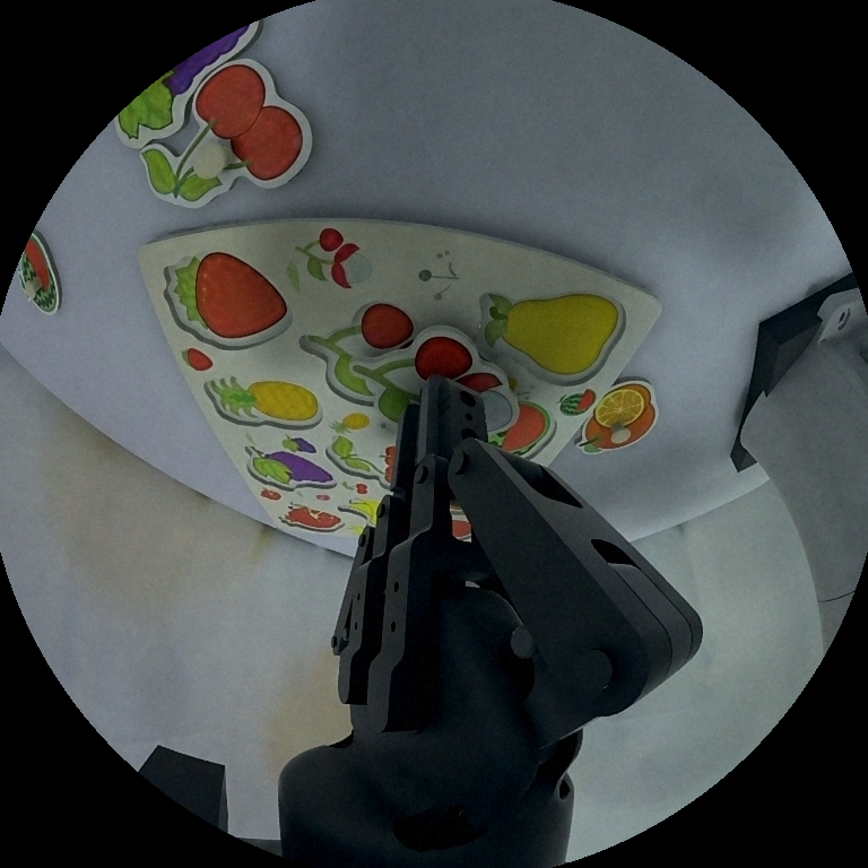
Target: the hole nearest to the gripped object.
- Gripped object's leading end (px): [439, 392]
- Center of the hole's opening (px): [387, 371]
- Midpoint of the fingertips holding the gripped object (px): [437, 416]
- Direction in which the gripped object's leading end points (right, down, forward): [-0.01, -0.80, 0.60]
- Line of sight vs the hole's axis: 41°
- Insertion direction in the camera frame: [0.00, -0.79, 0.61]
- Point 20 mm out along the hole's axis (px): [382, 405]
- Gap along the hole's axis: 9 mm
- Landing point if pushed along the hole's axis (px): [439, 379]
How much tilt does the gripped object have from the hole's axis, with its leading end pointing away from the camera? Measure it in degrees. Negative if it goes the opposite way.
-1
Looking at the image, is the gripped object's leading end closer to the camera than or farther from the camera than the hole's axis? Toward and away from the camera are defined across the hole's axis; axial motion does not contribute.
Farther
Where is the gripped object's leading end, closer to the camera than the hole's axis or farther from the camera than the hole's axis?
Farther
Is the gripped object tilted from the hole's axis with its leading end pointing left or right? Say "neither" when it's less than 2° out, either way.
neither
